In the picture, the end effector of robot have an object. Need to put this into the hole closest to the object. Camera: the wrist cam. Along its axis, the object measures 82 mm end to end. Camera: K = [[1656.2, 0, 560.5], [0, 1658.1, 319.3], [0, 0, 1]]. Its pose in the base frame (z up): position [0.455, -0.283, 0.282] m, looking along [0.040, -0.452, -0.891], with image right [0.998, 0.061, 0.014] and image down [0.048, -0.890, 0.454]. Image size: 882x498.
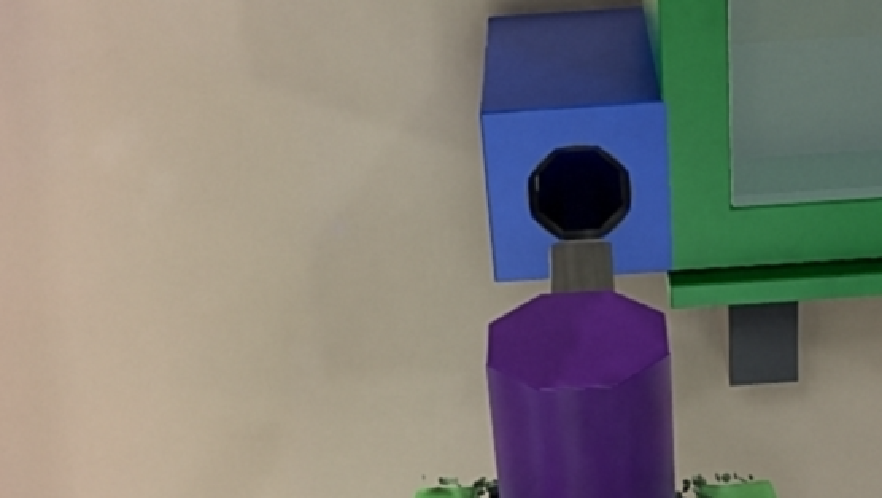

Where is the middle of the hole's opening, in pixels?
(579, 194)
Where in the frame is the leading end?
(581, 259)
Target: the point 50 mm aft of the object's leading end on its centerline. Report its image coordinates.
(591, 490)
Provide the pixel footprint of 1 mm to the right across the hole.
6.6
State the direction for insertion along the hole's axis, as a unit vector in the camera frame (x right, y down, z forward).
[-0.01, -0.45, 0.89]
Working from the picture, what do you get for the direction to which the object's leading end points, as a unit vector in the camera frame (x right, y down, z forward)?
[-0.01, -0.52, 0.86]
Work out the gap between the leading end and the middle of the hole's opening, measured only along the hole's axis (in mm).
34.9 mm
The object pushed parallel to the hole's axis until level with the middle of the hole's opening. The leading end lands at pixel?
(575, 161)
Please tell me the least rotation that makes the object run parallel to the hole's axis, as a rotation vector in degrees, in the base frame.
[-4, 0, 0]
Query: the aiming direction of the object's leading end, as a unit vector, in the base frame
[0.00, 0.07, -1.00]
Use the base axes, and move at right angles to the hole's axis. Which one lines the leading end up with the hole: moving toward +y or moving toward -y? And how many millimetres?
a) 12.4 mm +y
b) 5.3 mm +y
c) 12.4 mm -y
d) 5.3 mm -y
d
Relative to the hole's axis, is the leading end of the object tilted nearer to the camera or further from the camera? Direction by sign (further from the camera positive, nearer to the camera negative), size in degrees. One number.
-4
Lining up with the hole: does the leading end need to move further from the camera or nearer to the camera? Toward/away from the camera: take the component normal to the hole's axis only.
Further
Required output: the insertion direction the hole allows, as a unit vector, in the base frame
[0.00, 0.00, -1.00]
